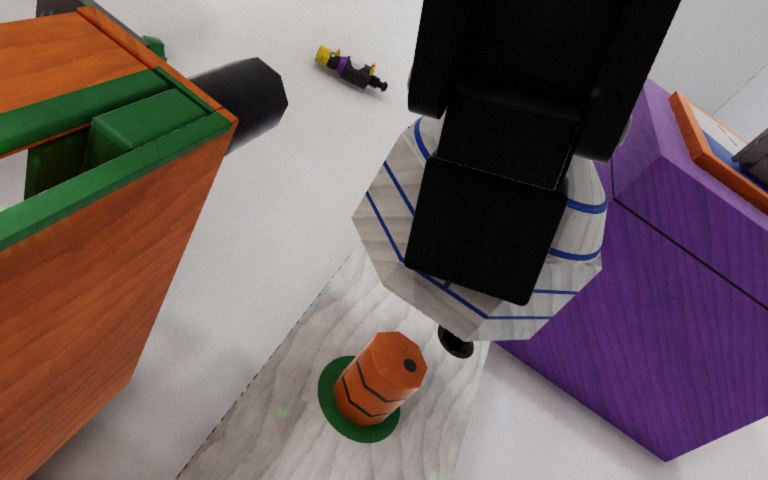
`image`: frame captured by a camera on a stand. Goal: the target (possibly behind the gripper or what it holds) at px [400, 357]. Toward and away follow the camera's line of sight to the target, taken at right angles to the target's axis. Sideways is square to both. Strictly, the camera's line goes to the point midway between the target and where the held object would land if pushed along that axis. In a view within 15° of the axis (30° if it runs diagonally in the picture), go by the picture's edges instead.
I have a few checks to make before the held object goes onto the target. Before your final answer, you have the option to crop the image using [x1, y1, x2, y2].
[220, 110, 550, 440]
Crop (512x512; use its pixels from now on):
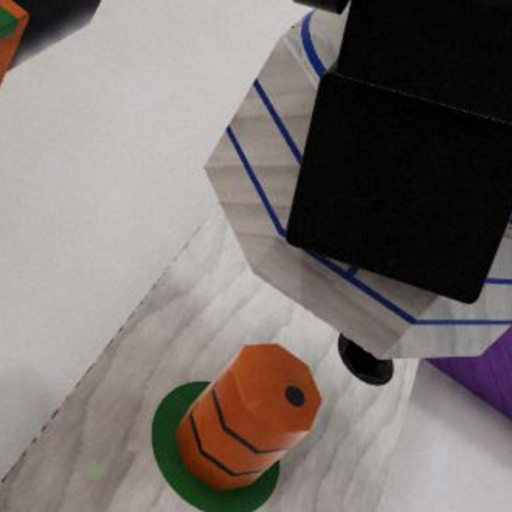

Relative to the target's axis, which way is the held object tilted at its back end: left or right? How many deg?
Left, 3°

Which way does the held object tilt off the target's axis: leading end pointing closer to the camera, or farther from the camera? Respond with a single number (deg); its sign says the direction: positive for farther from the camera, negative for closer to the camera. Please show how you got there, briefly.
If it were straight, the held object would be seen about 55° from end-on
It's seen about 60° from end-on
Its back end leans 60 - 55 = 5° farther from the camera, so its leading end points closer to the camera
=> -5

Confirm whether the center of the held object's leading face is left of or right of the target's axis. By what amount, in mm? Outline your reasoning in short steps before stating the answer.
Leading end at (354, 230), target at (279, 384)
Gap along the axis ≈ 33.0 mm
Pushed straight on, it lands at (232, 367)
Its miss has a component of 45.3 px left
Scale that way ≈ 6.75 px/mm
Offset = 45.3 / 6.75 = 6.7 mm
=> Left, 6.7 mm

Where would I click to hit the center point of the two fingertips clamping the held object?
(419, 161)

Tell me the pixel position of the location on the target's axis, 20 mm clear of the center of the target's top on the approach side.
(351, 311)

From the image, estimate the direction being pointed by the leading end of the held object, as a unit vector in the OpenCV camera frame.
[-0.46, 0.70, 0.54]

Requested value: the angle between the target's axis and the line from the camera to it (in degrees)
44°

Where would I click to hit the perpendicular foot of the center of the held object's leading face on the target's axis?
(407, 253)
